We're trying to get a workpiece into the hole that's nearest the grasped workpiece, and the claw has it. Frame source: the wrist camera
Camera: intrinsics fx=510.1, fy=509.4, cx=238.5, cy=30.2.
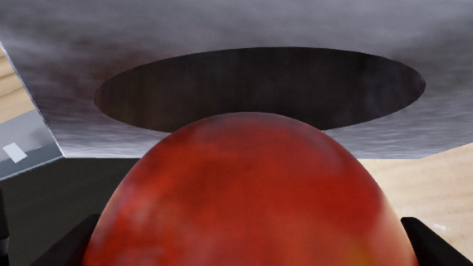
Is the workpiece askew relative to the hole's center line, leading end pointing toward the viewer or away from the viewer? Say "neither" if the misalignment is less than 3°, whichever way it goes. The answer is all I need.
Toward
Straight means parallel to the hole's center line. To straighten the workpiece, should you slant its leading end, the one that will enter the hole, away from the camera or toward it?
away
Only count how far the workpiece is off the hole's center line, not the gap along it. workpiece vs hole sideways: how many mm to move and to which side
3 mm, right
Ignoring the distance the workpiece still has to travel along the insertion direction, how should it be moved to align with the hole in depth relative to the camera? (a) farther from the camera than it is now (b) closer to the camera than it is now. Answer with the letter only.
a
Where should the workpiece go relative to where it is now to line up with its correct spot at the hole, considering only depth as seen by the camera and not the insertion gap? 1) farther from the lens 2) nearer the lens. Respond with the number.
1
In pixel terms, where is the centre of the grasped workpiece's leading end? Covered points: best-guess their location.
[243, 113]
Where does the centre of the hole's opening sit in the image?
[258, 104]
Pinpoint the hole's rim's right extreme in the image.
[419, 98]
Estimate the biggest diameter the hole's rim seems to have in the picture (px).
331
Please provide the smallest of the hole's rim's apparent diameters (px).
89
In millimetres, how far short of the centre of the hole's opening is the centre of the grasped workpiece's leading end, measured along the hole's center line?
2 mm
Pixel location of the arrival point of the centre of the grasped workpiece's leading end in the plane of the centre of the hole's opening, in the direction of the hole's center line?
[243, 101]
